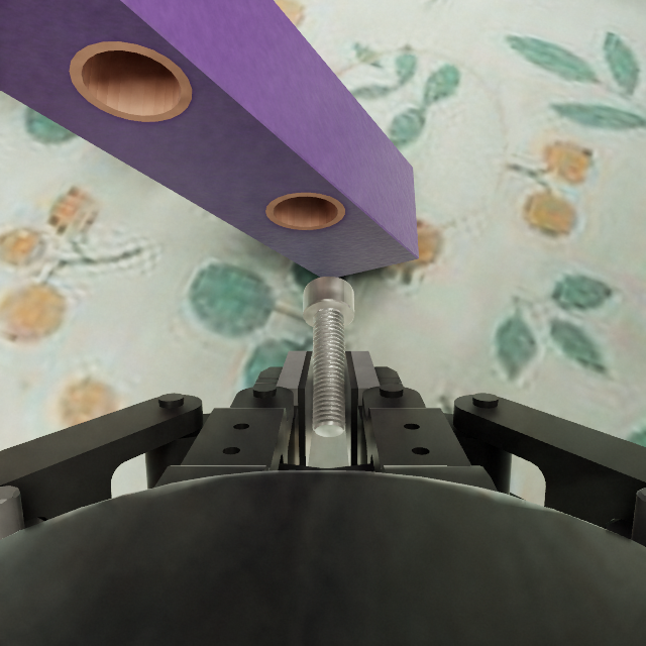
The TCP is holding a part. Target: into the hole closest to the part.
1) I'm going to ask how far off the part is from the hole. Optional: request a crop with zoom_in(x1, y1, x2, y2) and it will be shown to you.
zoom_in(140, 130, 470, 460)
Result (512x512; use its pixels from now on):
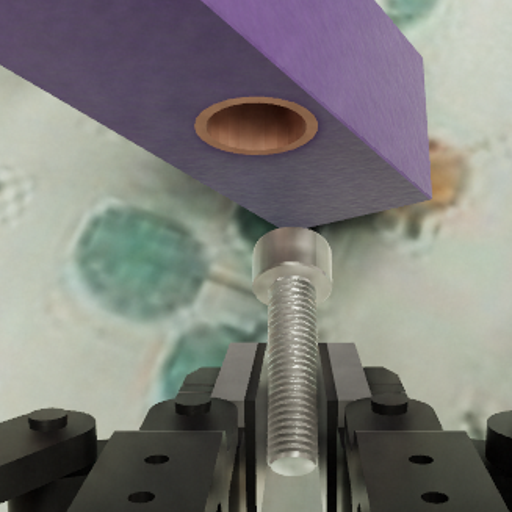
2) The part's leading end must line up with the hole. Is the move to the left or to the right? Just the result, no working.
Left
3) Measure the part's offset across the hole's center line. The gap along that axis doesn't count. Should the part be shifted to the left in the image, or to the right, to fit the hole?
It should be shifted to the left.
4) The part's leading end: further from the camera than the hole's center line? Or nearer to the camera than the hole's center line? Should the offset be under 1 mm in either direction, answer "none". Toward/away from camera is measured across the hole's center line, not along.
Further
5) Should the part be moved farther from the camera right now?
No
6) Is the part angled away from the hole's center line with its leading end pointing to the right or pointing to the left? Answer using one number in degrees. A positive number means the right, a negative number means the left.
0.9
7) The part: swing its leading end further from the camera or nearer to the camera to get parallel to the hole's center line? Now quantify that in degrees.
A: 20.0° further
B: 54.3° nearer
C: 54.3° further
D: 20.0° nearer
D
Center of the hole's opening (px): (256, 127)
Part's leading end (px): (292, 250)
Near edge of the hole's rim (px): (255, 102)
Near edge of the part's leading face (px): (292, 224)
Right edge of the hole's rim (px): (306, 127)
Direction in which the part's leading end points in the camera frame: [0.00, -0.80, 0.60]
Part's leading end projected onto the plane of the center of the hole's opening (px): (290, 156)
